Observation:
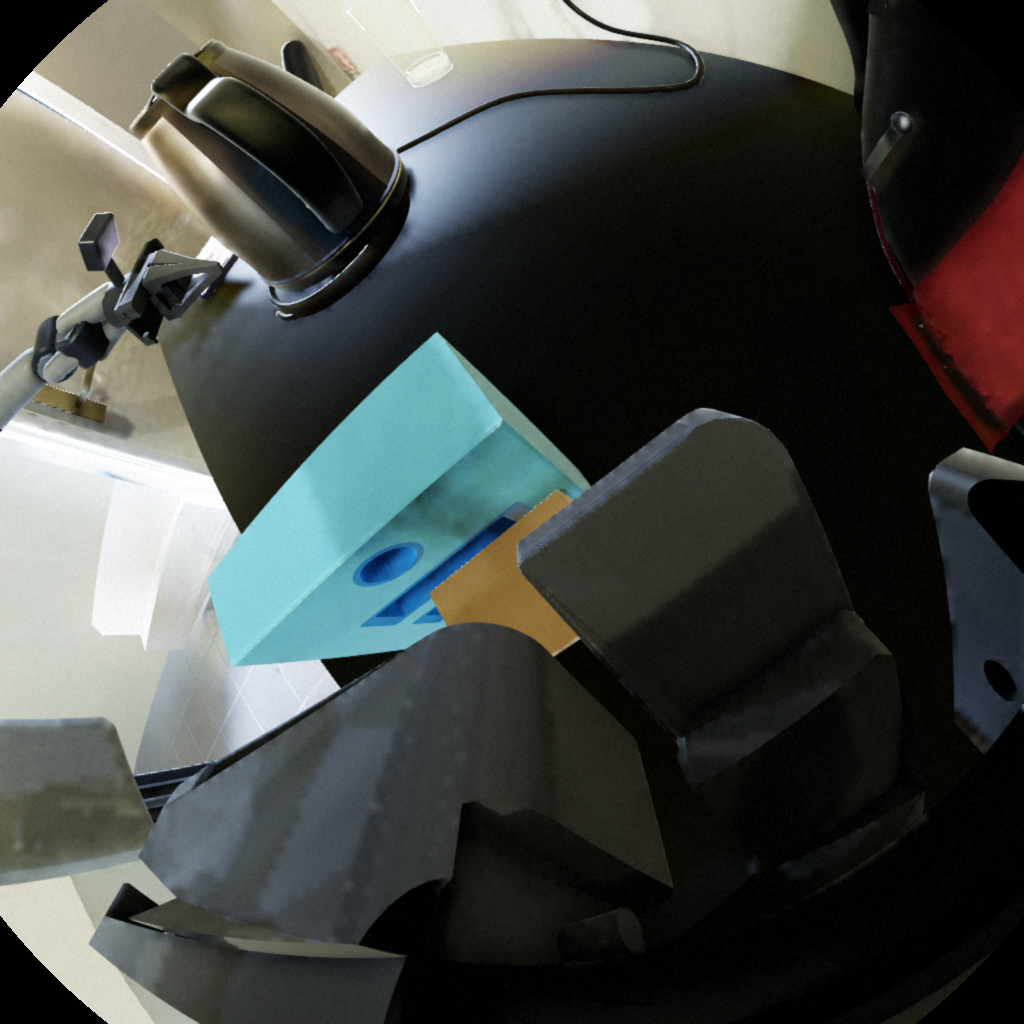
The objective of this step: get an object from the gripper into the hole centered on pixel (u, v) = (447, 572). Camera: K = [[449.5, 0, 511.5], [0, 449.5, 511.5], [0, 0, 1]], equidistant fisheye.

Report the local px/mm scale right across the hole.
3.4

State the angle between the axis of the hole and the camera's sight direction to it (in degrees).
71

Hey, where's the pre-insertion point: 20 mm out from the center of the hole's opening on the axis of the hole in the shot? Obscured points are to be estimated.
[480, 630]

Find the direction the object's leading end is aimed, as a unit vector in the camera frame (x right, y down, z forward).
[-0.52, -0.77, 0.37]

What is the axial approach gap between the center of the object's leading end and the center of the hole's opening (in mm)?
2.5

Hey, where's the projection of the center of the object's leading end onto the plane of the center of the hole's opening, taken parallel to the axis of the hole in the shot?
[494, 538]

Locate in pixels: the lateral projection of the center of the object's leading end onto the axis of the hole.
[451, 579]

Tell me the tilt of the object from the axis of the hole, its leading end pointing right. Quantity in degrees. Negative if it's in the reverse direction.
0

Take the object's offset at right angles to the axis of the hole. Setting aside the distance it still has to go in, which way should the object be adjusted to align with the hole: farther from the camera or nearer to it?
Farther

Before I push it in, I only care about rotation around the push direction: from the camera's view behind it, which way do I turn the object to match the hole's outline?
Clockwise

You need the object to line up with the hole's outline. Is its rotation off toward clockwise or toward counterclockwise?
It's off toward counterclockwise.

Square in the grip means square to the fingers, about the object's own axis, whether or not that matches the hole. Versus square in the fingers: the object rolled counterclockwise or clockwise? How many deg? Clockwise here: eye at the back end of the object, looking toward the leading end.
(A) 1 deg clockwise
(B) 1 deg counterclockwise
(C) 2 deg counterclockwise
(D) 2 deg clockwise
C

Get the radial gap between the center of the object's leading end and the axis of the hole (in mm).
17.2
